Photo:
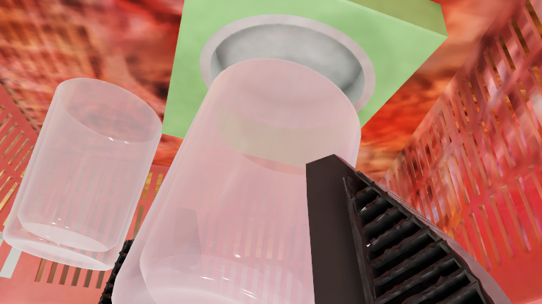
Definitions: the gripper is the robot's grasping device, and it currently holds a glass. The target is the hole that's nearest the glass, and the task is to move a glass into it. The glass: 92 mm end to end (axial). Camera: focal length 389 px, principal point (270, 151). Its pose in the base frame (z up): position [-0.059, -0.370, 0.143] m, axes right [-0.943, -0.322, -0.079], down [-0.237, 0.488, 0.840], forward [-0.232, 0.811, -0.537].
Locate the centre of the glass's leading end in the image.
(282, 122)
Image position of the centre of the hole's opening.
(287, 81)
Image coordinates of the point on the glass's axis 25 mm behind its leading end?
(269, 162)
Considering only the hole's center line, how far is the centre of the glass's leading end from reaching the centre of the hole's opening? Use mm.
23.1 mm
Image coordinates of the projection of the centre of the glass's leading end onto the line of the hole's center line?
(284, 122)
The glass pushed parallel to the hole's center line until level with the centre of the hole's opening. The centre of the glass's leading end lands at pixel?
(285, 81)
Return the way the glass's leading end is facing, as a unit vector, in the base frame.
[-0.22, 0.21, -0.95]
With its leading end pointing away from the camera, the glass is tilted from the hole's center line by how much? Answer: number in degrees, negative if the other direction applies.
16
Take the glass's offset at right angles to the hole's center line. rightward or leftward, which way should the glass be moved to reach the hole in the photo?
rightward
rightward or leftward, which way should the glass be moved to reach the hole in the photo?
rightward
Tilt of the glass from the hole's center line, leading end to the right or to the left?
right
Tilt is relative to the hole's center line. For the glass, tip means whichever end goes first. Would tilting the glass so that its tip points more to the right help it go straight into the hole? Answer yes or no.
no
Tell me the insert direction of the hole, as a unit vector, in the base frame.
[0.00, 0.00, -1.00]
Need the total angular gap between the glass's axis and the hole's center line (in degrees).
18 degrees
